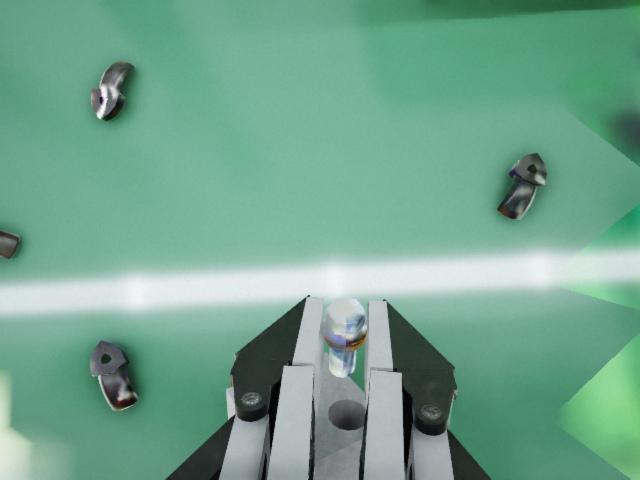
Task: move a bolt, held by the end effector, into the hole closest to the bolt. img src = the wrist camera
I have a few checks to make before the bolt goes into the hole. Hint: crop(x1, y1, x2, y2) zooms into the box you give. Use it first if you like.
crop(280, 240, 480, 440)
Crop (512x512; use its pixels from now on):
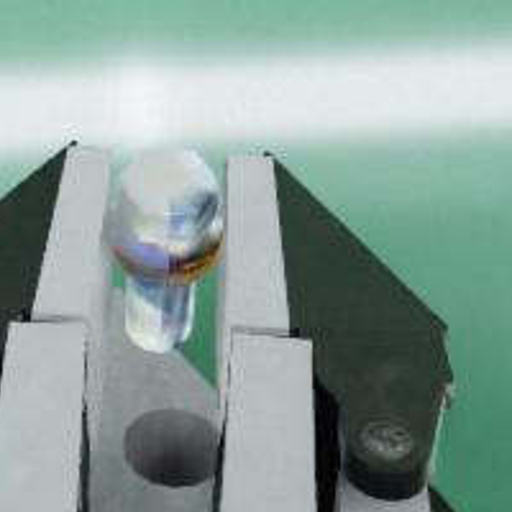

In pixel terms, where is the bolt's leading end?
(158, 327)

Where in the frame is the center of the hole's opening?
(174, 446)

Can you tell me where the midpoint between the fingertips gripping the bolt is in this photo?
(166, 242)

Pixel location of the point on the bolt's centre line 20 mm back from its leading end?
(165, 235)

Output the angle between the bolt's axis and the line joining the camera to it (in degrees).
37

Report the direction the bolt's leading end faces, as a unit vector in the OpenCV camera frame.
[-0.01, 0.78, 0.62]

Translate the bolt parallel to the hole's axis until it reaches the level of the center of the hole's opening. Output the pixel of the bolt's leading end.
(151, 435)

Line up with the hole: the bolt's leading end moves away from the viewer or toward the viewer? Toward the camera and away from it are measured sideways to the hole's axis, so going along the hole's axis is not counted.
Toward

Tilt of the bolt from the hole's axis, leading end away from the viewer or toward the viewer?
Away
